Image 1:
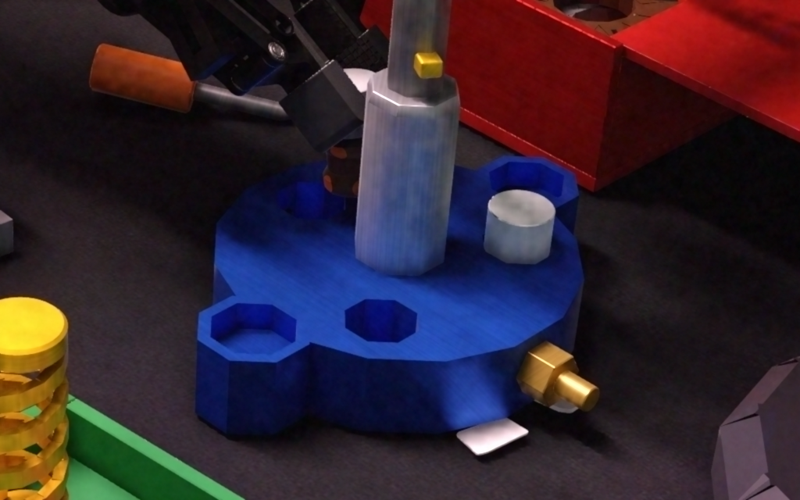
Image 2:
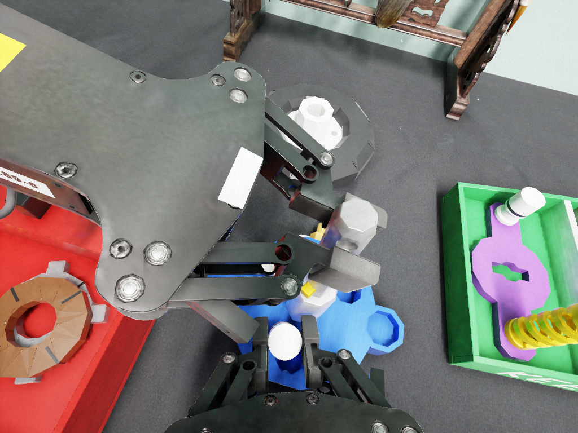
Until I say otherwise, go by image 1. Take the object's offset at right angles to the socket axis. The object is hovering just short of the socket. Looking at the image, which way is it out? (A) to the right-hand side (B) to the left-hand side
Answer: A
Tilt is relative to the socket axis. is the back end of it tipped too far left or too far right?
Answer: left
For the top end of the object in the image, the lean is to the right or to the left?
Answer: left
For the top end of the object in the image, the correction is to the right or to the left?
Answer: right
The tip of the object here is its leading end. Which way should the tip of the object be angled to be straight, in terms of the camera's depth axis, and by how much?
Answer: Away from the camera, 6°
